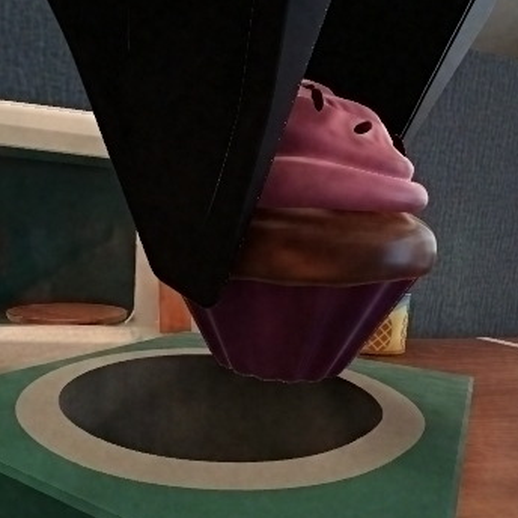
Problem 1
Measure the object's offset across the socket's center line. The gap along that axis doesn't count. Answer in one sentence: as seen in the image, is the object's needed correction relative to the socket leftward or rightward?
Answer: Its needed correction is leftward.
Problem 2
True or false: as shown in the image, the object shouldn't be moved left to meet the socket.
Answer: False
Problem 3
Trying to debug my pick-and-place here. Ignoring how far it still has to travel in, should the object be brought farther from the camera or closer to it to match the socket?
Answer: Closer
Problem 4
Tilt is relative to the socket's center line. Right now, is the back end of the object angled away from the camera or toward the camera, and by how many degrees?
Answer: Toward the camera, 4 degrees
